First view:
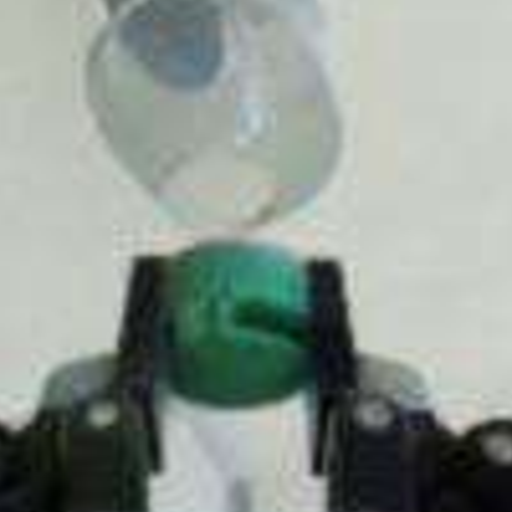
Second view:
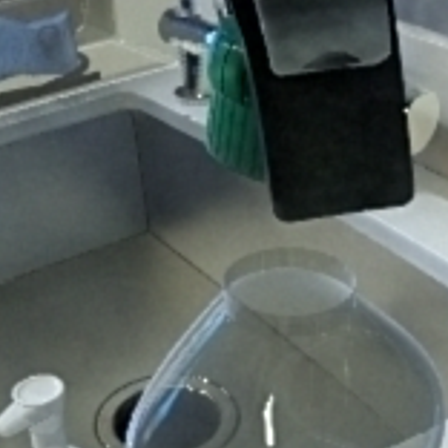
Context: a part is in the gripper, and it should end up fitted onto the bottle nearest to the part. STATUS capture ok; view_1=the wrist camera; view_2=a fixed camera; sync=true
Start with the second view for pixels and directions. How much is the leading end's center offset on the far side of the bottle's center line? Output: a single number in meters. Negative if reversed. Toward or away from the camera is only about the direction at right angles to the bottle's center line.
0.0034
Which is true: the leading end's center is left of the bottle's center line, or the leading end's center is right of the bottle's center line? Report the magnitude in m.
right, 0.0017 m
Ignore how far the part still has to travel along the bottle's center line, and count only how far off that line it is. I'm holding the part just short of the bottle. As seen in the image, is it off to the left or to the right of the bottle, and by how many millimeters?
To the right, 1.7 mm
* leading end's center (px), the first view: [234, 282]
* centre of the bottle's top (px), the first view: [218, 188]
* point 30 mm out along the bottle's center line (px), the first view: [218, 289]
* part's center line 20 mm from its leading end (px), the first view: [234, 374]
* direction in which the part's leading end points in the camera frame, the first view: [0.00, -0.82, 0.57]
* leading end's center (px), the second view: [294, 153]
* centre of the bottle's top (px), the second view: [289, 300]
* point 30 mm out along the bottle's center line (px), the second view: [283, 140]
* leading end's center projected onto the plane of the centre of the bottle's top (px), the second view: [299, 290]
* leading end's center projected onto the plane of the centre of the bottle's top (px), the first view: [232, 195]
